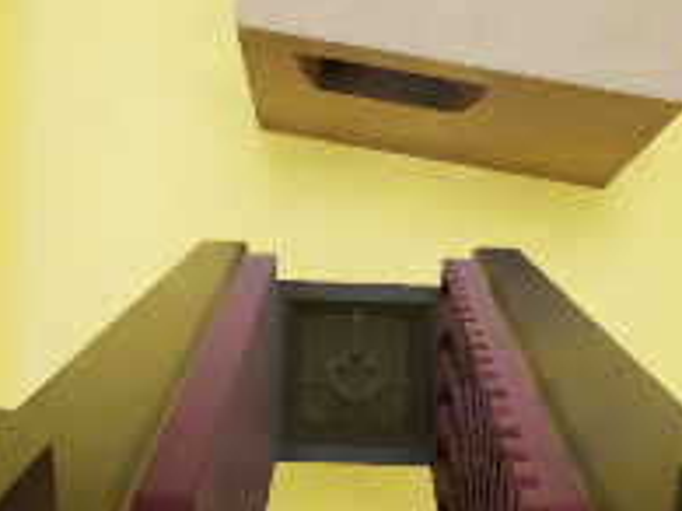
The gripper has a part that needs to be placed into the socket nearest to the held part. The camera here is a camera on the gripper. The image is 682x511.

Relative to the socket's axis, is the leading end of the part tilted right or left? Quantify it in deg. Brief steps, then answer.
Leading end at (358, 290)
10 mm back along its center line: (354, 387)
If it were straight, that would be at (341, 387)
The difference has a component of 12.9 px right
At about 9.65 px/mm, that's 12.9 / 9.65 = 1.3 mm
Its tail end leans asin(1.3 / 10) = 7° that way, so its leading end points left
So: 7° left
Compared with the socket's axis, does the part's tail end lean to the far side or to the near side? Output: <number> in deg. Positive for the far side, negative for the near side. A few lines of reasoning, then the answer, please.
If it were straight, the part would be seen about 83° from end-on
It's seen about 78° from end-on
Its tail end leans 83 - 78 = 5° to the near side, so its leading end points to the far side
So: -5
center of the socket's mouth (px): (389, 86)
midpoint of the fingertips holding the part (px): (355, 368)
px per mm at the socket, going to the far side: 2.9
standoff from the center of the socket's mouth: 20.6 mm
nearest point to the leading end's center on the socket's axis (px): (355, 290)
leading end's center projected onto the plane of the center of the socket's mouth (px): (392, 85)
